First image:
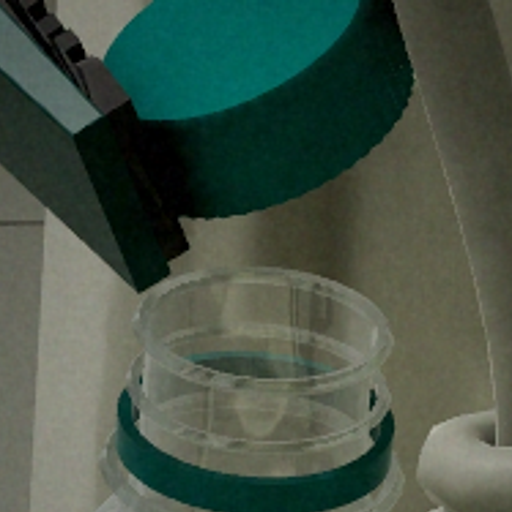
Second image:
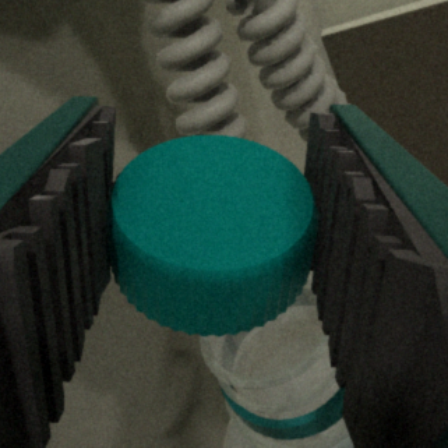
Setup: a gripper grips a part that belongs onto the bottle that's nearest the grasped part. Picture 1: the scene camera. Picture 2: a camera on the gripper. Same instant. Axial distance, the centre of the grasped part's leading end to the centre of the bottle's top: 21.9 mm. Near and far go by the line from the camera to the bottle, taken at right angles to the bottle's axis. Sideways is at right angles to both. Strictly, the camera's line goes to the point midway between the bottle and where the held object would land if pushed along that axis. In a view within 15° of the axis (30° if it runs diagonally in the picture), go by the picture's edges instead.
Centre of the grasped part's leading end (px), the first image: [272, 123]
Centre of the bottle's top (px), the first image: [263, 322]
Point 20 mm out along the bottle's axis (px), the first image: [277, 153]
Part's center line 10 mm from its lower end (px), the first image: [236, 47]
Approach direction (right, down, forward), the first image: [-0.08, 0.88, 0.47]
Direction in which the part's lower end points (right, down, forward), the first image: [0.37, 0.75, 0.55]
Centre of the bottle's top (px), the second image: [264, 314]
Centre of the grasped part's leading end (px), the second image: [210, 247]
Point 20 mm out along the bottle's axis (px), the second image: [220, 240]
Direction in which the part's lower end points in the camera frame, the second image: [-0.03, 0.81, 0.59]
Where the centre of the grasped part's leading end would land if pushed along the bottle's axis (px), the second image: [261, 329]
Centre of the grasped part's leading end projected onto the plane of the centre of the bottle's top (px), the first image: [257, 308]

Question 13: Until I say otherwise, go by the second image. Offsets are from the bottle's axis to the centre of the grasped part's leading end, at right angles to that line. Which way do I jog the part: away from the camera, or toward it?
away

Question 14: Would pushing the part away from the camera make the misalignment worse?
No

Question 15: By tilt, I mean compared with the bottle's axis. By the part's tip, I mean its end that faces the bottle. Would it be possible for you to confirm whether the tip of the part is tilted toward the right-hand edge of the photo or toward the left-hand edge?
It is tilted toward the left-hand edge.

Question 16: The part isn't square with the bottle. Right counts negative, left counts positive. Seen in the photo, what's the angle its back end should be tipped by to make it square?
23°

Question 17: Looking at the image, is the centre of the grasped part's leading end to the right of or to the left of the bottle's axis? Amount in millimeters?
2.0 mm left

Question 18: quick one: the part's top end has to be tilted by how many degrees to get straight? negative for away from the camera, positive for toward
-15°

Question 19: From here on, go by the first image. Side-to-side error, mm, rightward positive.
-0.8 mm

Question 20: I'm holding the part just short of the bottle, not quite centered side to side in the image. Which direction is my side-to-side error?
Leftward.

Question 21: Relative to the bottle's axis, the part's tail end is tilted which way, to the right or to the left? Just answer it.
Left
